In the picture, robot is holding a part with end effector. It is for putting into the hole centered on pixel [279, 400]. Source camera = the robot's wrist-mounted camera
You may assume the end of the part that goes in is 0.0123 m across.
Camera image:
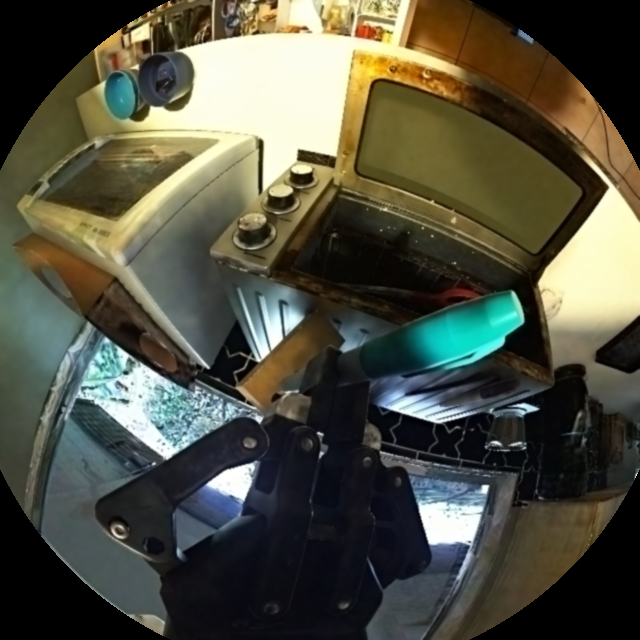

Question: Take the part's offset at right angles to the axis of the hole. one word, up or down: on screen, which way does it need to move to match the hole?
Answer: down
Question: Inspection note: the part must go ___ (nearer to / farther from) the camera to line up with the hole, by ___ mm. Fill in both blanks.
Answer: Farther from, 4.7 mm
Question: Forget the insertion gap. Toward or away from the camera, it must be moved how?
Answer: Away from the camera
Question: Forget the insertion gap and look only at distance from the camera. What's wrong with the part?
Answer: Too close to the camera.
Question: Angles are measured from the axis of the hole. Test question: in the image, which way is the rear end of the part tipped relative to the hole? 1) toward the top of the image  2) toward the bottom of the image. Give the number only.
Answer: 1
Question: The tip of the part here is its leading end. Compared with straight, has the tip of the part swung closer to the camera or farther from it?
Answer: farther
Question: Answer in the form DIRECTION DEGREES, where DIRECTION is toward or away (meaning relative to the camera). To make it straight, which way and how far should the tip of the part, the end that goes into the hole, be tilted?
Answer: toward 1.7
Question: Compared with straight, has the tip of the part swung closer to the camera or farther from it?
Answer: farther
